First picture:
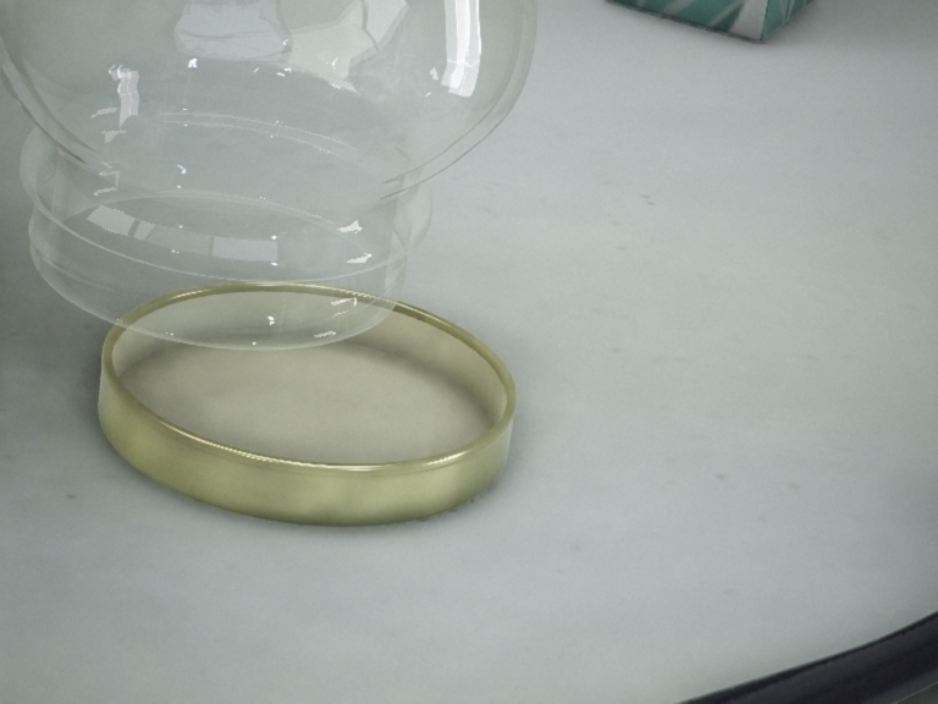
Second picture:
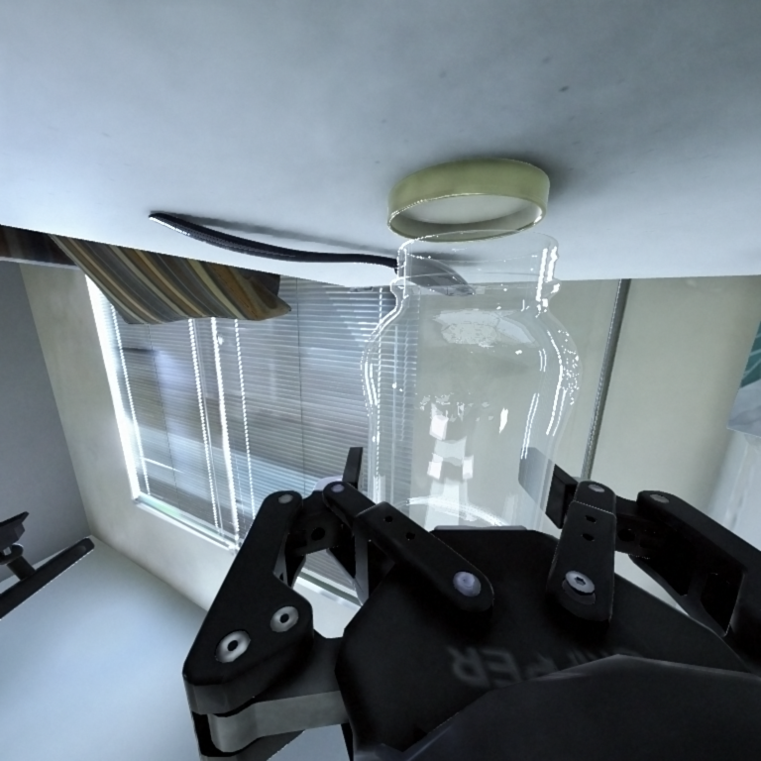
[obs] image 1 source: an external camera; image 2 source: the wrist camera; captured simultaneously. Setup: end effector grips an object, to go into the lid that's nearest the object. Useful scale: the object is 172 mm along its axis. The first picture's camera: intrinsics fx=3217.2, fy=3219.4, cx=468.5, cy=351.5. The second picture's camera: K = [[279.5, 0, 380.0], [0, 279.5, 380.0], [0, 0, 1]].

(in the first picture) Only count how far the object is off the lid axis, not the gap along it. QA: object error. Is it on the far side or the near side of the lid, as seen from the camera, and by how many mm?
Far side, 4 mm
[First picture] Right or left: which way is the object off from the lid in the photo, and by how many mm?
Left, 17 mm
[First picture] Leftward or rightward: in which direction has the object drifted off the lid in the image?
Leftward
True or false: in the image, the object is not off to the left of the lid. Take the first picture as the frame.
False
